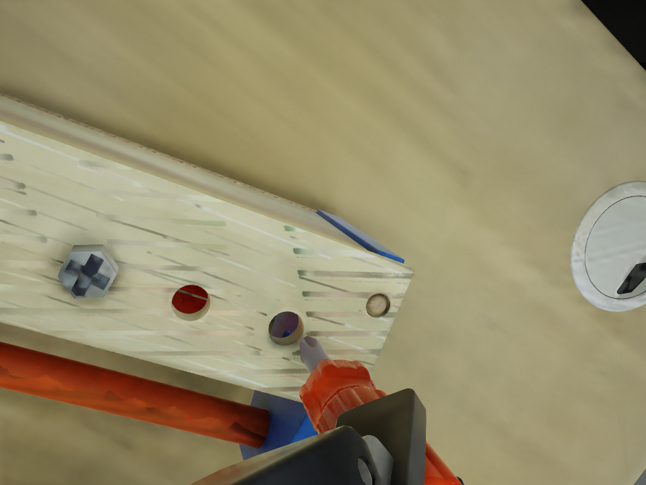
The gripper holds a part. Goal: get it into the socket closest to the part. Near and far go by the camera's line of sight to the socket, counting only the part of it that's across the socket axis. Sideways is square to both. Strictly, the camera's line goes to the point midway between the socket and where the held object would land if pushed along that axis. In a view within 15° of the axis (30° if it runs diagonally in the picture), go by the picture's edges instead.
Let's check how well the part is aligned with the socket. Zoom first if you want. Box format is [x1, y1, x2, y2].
[230, 280, 340, 390]
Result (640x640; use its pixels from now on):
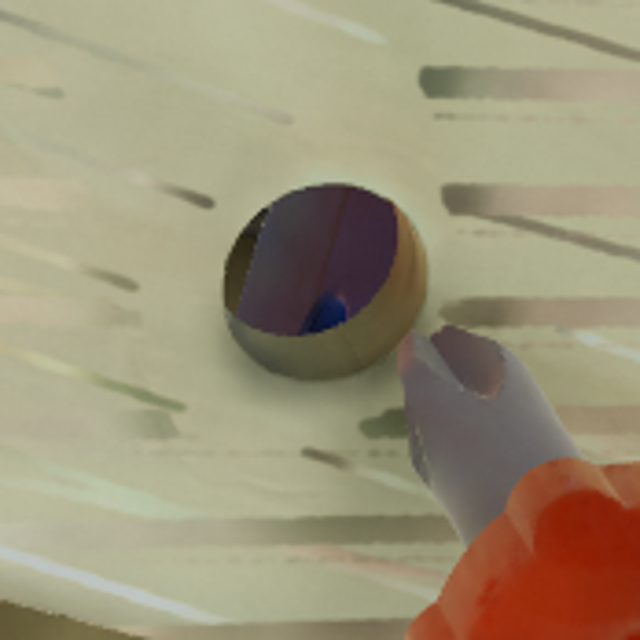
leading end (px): [431, 355]
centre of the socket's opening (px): [325, 283]
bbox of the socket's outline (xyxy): [224, 185, 426, 381]
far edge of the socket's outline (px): [375, 364]
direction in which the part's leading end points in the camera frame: [-0.22, -0.16, 0.96]
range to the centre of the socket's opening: 26.9 cm
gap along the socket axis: 3 mm
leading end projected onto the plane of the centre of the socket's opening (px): [421, 341]
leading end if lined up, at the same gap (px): [334, 298]

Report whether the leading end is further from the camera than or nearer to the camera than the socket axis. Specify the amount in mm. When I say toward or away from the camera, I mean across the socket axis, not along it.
further, 8 mm

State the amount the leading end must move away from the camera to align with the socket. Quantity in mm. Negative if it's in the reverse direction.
-8

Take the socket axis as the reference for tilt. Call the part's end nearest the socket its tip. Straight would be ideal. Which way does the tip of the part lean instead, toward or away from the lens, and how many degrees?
Away from the lens, 4.4°
